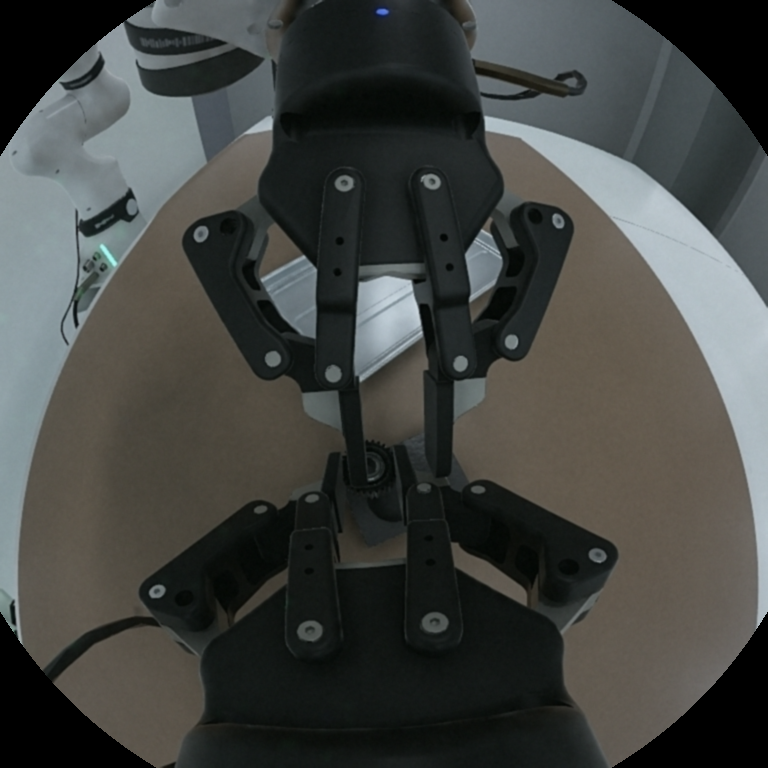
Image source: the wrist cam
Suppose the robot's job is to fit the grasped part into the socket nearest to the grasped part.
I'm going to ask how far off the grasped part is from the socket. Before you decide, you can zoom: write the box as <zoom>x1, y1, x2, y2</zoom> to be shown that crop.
<zoom>270, 390, 430, 550</zoom>
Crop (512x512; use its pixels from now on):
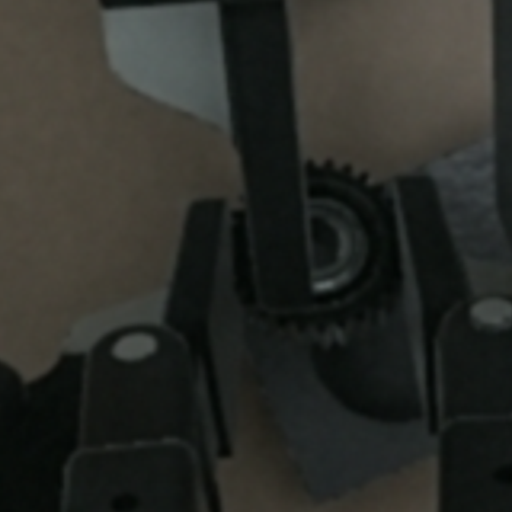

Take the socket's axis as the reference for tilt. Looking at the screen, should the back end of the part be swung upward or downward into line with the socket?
downward

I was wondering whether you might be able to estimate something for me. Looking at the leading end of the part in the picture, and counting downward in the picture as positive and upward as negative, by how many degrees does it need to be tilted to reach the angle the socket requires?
-5°
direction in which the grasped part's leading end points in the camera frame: [0.02, 0.56, 0.83]
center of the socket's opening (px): [395, 336]
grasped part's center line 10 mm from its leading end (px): [316, 247]

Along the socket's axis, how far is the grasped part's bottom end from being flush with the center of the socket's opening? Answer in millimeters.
Unclear from nearly end-on: about 3 to 22 mm. A look from the side would help.
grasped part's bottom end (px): [319, 266]
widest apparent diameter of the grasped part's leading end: 176 px
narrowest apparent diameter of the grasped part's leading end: 164 px

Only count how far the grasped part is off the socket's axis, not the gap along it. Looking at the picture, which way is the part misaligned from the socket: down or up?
Up

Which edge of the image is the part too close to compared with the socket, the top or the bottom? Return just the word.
top
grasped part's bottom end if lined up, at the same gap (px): [399, 323]

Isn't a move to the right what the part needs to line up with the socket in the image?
Yes

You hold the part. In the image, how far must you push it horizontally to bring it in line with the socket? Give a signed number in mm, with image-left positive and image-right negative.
-12.8 mm
